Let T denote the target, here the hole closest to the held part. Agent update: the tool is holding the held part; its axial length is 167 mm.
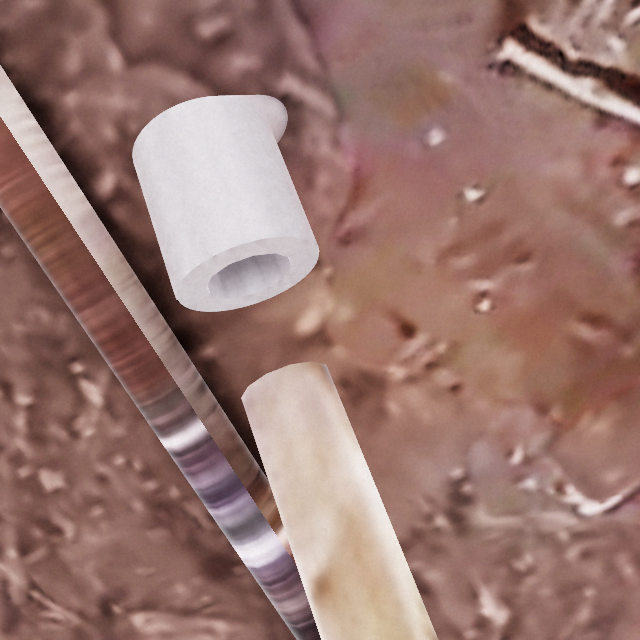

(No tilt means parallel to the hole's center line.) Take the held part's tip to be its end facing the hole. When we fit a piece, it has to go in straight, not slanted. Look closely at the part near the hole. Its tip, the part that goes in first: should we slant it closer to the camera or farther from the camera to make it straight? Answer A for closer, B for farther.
A

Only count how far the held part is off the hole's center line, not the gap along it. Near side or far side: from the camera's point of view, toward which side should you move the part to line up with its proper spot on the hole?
Far side
